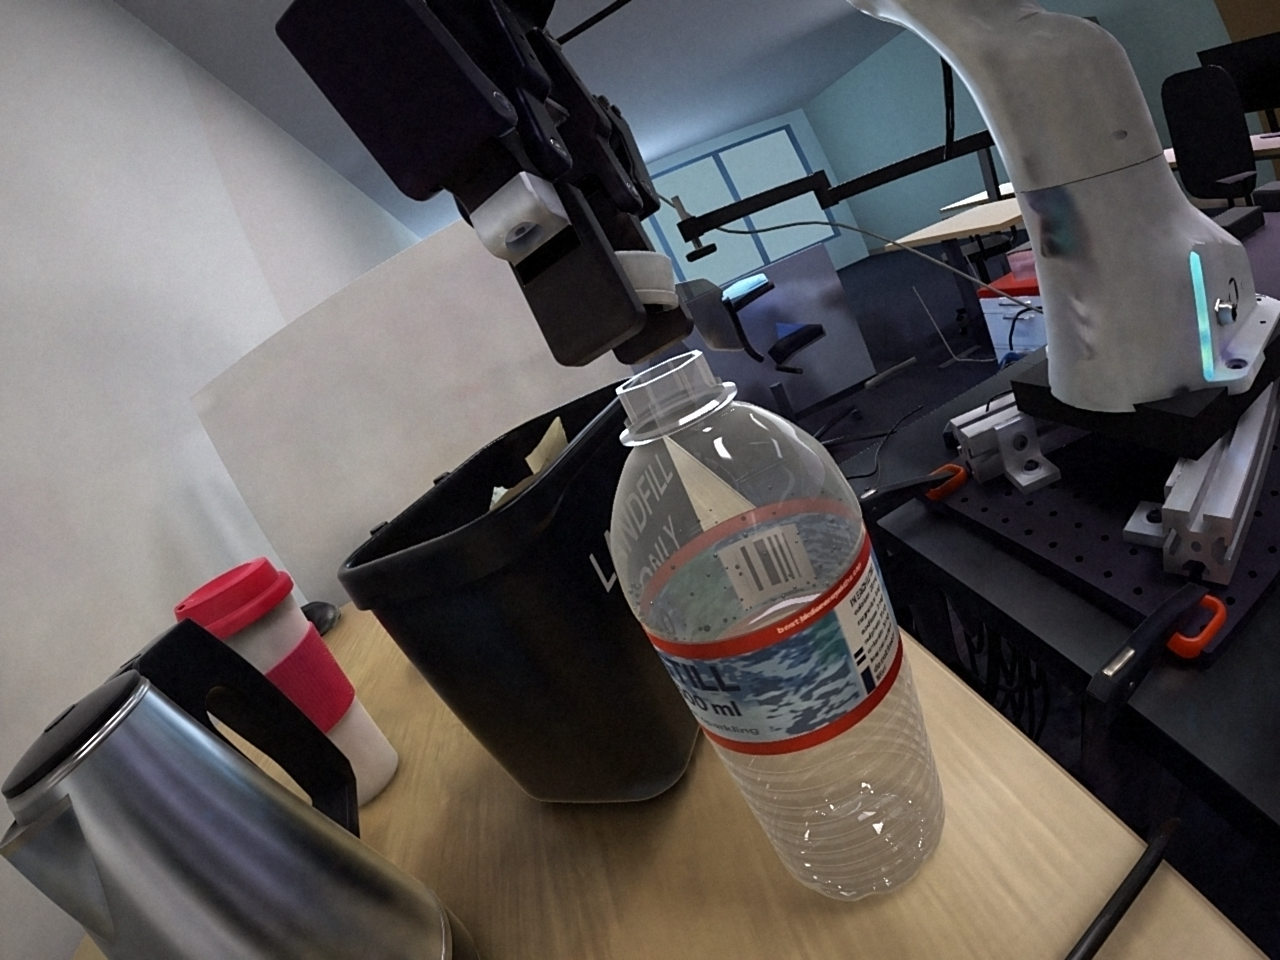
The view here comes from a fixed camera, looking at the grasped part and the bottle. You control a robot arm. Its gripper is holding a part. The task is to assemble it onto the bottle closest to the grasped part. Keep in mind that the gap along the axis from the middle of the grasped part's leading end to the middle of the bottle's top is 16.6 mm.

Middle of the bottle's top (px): (657, 371)
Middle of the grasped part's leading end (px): (619, 311)
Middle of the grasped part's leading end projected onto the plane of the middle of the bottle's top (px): (649, 372)

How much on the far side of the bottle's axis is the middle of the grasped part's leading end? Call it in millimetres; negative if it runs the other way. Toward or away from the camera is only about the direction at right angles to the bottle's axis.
4.8

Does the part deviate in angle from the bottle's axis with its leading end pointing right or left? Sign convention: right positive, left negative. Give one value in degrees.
-21

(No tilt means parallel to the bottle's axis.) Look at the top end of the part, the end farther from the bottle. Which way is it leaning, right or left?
Right

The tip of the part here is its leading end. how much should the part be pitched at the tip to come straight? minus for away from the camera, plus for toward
-8°
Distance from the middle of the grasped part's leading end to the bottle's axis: 5.2 mm
